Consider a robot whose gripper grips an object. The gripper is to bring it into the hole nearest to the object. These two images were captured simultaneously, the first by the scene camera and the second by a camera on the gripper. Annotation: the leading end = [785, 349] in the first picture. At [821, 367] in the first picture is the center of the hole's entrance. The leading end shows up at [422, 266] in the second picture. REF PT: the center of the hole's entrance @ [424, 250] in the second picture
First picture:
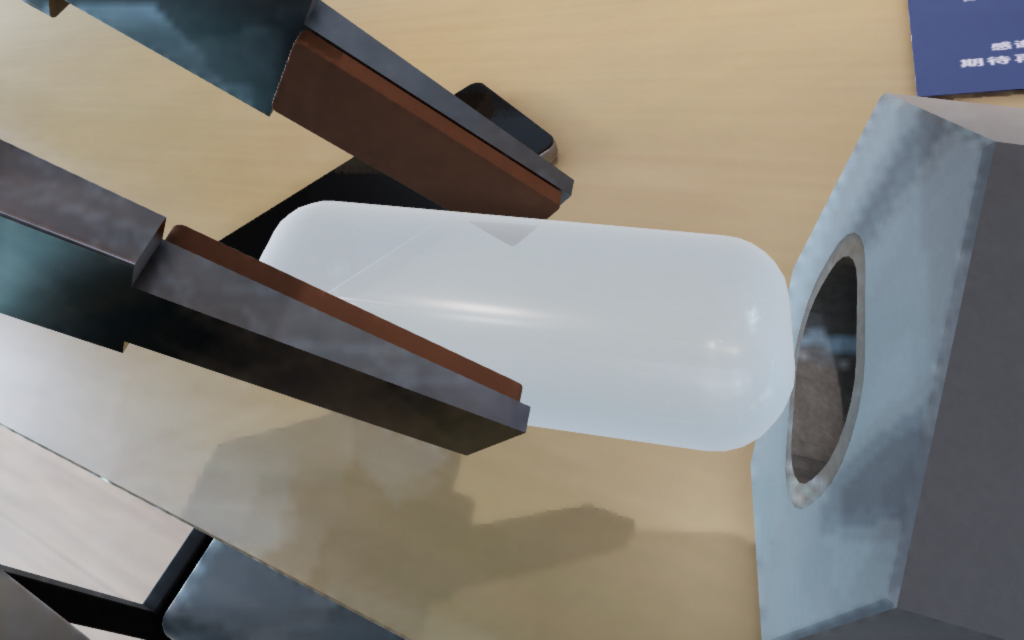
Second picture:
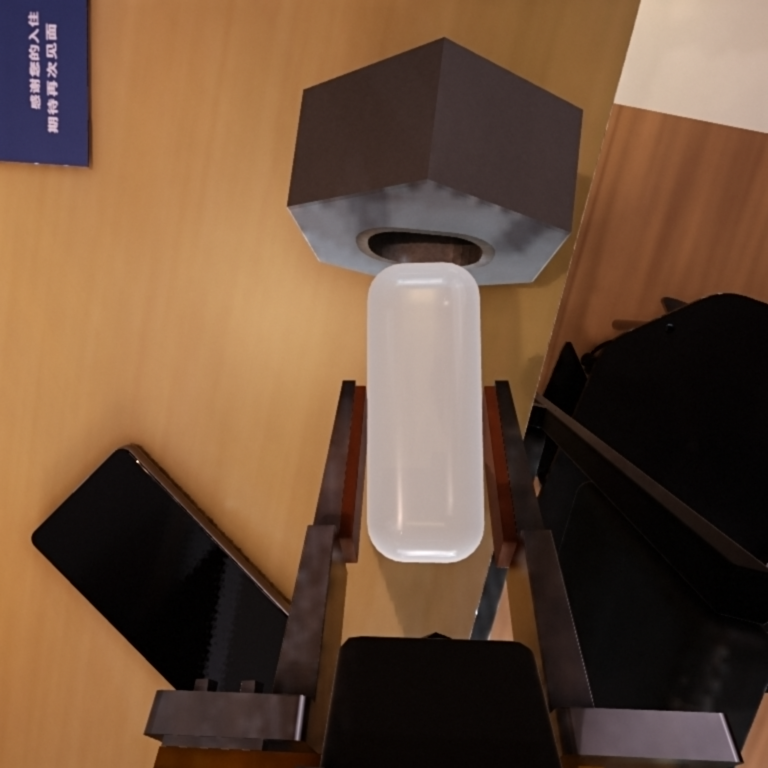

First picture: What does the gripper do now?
Swing the object's tail end 6° up in the image and 4° farther from the camera, pivoting on its leading end. Shift the object 2 mm down in the image and 3 mm farther from the camera. Then push it straight in.
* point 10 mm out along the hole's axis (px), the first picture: [755, 353]
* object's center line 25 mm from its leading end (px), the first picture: [623, 330]
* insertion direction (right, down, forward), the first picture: [0.95, 0.21, -0.23]
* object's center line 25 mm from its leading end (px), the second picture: [423, 346]
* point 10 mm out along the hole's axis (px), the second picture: [420, 281]
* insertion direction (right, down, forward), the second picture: [0.12, -0.99, 0.08]
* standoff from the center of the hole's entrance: 6 mm
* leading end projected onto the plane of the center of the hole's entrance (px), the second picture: [425, 247]
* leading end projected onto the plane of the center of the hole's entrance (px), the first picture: [828, 358]
